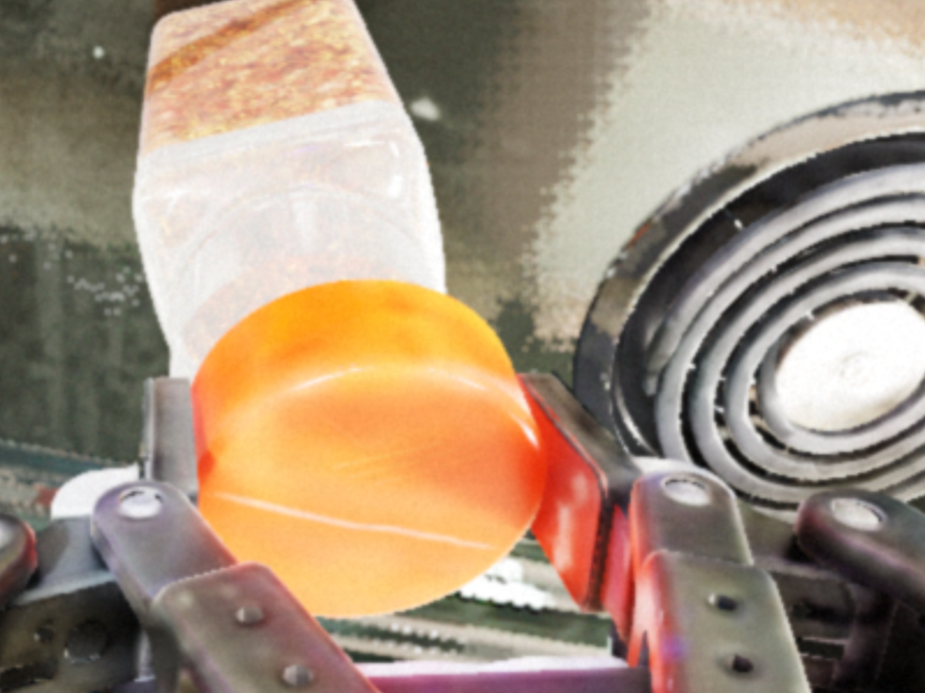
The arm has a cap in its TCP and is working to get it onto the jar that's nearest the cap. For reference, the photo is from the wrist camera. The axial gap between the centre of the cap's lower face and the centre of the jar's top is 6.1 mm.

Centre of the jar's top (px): (314, 380)
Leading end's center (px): (348, 411)
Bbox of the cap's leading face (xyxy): [185, 276, 511, 523]
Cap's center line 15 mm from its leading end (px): (362, 475)
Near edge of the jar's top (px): (289, 256)
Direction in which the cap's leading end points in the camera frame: [-0.07, -0.58, 0.81]
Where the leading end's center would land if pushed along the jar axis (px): (343, 389)
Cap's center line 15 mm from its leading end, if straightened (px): (360, 471)
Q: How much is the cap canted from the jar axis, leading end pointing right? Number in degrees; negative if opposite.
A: -1
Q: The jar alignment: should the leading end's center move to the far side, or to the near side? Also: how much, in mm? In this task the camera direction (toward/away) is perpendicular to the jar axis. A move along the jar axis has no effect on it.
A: Near side, 3 mm
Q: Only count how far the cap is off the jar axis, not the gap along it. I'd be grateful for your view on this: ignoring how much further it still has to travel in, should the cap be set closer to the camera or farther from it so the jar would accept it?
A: closer
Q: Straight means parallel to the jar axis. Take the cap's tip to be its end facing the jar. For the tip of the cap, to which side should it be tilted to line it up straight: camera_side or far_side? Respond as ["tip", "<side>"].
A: ["tip", "far_side"]
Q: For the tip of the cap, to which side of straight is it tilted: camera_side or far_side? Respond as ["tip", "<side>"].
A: ["tip", "camera_side"]
